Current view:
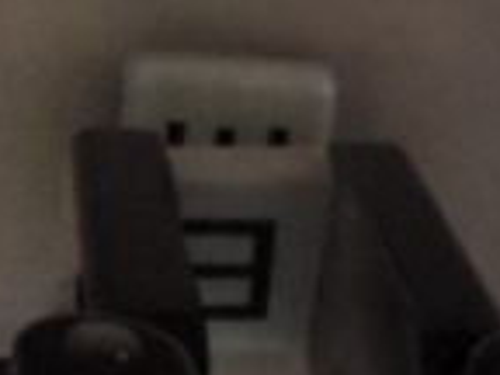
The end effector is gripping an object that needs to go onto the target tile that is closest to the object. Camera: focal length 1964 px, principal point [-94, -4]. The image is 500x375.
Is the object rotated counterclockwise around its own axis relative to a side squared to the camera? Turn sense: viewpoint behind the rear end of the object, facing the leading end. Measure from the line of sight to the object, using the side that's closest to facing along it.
No
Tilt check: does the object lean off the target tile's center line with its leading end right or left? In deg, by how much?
8° left
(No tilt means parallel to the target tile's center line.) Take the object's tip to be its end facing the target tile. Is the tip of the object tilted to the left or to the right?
The tip is tilted to the left.
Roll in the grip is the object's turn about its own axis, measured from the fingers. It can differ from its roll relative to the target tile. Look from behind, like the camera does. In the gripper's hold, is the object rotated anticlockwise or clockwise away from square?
It's rotated anticlockwise by 3 degrees.
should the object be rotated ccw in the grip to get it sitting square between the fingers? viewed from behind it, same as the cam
no
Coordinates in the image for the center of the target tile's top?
[223, 163]
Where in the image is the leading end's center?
[219, 233]
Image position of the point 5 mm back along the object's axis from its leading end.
[225, 268]
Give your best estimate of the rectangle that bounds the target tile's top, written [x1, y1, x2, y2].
[116, 68, 337, 253]
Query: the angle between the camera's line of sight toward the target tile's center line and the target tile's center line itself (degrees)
35
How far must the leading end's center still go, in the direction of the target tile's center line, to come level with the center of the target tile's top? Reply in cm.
1.14 cm
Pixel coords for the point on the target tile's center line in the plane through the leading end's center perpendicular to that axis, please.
[219, 236]
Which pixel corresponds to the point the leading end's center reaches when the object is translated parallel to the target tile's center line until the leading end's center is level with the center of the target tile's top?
[222, 159]
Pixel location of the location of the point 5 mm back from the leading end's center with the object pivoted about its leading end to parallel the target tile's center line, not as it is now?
[217, 267]
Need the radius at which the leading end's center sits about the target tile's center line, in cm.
0.04
